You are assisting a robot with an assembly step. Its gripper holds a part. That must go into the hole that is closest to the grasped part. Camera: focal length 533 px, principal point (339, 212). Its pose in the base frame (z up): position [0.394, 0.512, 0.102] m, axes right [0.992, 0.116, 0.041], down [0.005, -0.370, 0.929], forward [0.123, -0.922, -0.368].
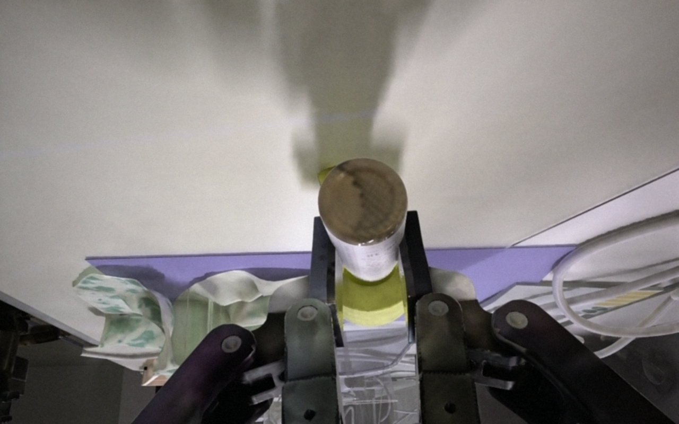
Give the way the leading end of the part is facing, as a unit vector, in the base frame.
[0.20, -0.98, -0.09]
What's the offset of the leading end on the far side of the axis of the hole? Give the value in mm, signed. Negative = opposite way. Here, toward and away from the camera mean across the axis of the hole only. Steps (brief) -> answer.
Leading end at (370, 255), hole at (368, 255)
Gap along the axis ≈ 1.2 mm
Pushed straight in, it lands at (370, 256)
Its miss has a component of 0.7 px nearer to the camera
Scale that way ≈ 2.42 px/mm
Offset = 0.7 / 2.42 = 0.3 mm
Answer: -0.3
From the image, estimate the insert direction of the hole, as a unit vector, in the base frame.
[0.19, -0.98, 0.00]
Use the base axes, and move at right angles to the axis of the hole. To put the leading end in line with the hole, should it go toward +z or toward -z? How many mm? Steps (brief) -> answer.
Move to the right ≈ -0.7 mm, along [0.98, 0.19, 0.00]
Move further from the camera ≈ 0.3 mm, along [0.00, 0.00, -1.00]
z: -0.7 × 0.0 + 0.3 × -1.0 = -0.3 mm
Answer: -z, 0.3 mm
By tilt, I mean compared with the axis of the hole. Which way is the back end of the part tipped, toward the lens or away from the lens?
Toward the lens
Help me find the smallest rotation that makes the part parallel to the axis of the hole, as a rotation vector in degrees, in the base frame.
[-5, -1, -1]
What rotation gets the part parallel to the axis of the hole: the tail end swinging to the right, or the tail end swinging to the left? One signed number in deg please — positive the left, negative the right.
-1
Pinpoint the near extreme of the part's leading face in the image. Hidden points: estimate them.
(372, 282)
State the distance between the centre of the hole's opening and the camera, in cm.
21.3 cm
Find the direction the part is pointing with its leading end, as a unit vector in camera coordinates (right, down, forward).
[0.08, 0.28, 0.96]
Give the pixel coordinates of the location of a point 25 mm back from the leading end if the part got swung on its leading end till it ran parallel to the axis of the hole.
(369, 235)
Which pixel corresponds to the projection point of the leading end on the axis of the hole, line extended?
(368, 255)
